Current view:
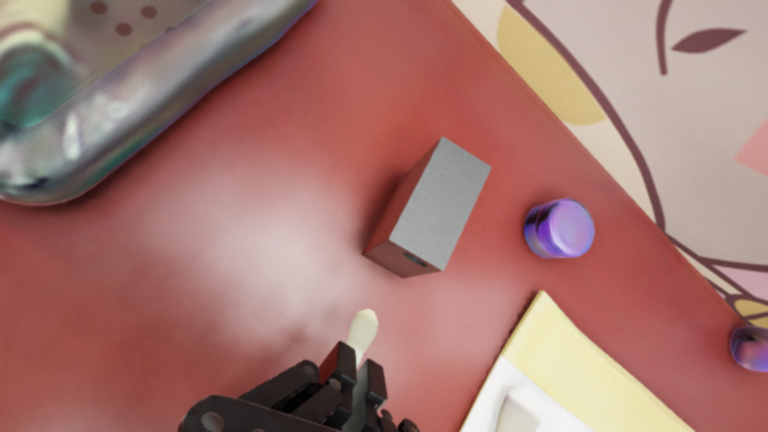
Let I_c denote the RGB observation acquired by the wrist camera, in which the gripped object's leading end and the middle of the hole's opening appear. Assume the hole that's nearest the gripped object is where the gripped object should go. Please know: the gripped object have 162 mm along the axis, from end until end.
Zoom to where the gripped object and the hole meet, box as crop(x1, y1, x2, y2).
crop(330, 210, 490, 370)
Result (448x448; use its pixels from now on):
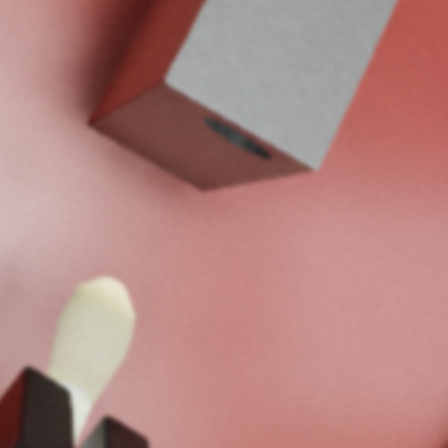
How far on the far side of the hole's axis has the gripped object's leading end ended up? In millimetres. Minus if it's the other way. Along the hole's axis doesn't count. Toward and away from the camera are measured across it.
+4.4
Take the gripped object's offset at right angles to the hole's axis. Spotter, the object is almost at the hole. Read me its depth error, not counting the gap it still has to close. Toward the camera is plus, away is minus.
-4.4 mm
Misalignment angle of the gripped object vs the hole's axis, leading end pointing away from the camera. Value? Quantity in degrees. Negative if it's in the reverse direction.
+21
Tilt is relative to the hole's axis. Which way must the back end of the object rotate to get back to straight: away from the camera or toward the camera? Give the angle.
Away from the camera, 21°
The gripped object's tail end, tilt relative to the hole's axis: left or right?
Right
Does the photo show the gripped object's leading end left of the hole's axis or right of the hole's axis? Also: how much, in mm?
Left, 6.8 mm
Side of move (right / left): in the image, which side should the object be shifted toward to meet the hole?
Right
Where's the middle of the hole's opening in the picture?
(237, 139)
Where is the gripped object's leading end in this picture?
(114, 283)
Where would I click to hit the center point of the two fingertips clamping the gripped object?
(48, 438)
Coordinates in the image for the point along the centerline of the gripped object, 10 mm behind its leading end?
(89, 344)
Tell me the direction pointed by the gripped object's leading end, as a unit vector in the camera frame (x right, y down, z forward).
[0.33, -0.71, 0.62]
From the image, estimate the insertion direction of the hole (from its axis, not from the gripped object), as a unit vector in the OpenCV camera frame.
[0.45, -0.84, 0.30]
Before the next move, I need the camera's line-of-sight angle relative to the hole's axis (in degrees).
76°
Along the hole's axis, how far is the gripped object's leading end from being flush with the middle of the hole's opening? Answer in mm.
27.0 mm
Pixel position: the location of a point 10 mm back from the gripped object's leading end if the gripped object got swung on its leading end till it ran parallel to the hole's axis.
(82, 346)
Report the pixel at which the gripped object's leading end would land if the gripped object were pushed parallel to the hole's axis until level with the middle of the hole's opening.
(194, 124)
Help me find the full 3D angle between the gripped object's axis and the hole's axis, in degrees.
21°
